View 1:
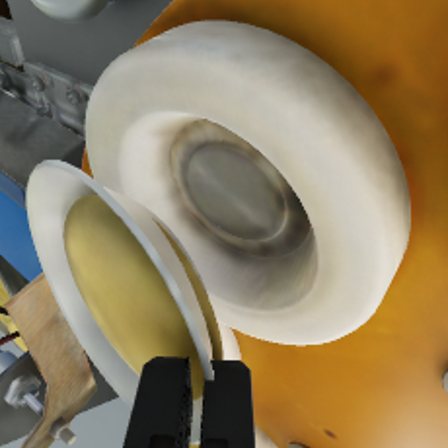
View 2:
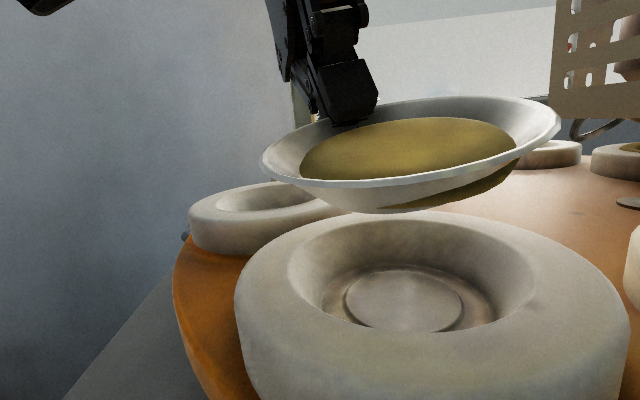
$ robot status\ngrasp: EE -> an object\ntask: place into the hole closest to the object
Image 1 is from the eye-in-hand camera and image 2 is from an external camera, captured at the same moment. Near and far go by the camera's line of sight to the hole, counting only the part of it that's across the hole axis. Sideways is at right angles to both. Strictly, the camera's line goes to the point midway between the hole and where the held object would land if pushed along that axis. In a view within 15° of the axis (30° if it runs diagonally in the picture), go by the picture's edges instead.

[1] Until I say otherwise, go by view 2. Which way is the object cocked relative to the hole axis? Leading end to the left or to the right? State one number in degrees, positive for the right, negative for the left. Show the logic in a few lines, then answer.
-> Leading end at [394, 175]
10 mm back along its center line: [391, 143]
If it were straight, that would be at [393, 141]
The difference has a component of 2.1 px to the left
At about 3.56 px/mm, that's 2.1 / 3.56 = 0.6 mm
Its rear end leans asin(0.6 / 10) = 3° that way, so its leading end points to the right
Answer: 3
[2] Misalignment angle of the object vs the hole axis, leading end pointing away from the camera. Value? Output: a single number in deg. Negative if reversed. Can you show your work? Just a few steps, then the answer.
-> If it were straight, the object would be seen about 78° from end-on
It's seen about 67° from end-on
Its rear end leans 78 - 67 = 11° nearer to the camera, so its leading end points further from the camera
Answer: 11
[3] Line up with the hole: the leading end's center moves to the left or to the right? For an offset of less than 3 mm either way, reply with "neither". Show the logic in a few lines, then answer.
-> Leading end at [394, 175], hole at [399, 256]
Gap along the axis ≈ 26.5 mm
Pushed straight in, it lands at [397, 255]
Its miss has a component of 2.0 px to the left
Scale that way ≈ 3.2 px/mm
Offset = 2.0 / 3.2 = 0.6 mm
Answer: neither
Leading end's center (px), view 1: [151, 279]
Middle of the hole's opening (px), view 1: [207, 222]
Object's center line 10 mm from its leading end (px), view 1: [119, 298]
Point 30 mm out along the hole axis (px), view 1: [140, 288]
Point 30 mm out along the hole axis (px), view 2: [396, 164]
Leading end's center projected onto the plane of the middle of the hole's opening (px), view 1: [209, 222]
